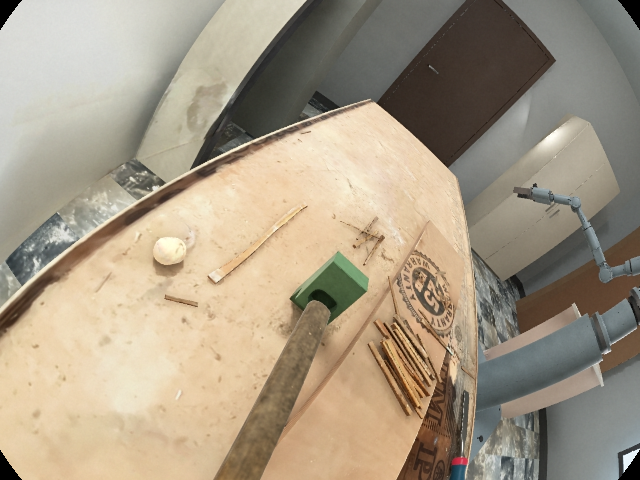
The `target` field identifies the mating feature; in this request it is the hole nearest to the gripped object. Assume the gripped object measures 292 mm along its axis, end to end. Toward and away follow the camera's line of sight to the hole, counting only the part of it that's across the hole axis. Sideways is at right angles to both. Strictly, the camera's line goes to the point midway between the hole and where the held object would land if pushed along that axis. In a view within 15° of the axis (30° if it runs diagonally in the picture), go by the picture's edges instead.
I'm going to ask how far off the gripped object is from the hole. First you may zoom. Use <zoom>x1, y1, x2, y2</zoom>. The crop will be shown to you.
<zoom>240, 260, 380, 400</zoom>
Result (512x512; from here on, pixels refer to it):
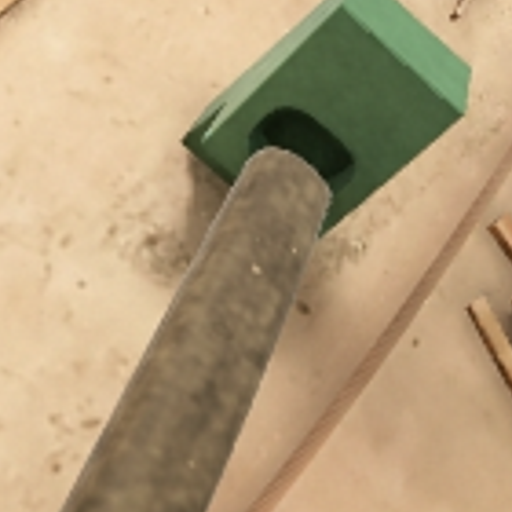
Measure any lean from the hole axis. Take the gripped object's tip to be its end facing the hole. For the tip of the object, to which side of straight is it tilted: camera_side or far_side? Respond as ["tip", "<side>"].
["tip", "camera_side"]
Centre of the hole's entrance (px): x=300, y=156
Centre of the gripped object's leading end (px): x=291, y=175
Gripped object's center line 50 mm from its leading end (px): x=230, y=310
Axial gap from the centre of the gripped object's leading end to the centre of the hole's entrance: 10 mm
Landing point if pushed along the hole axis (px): x=299, y=156
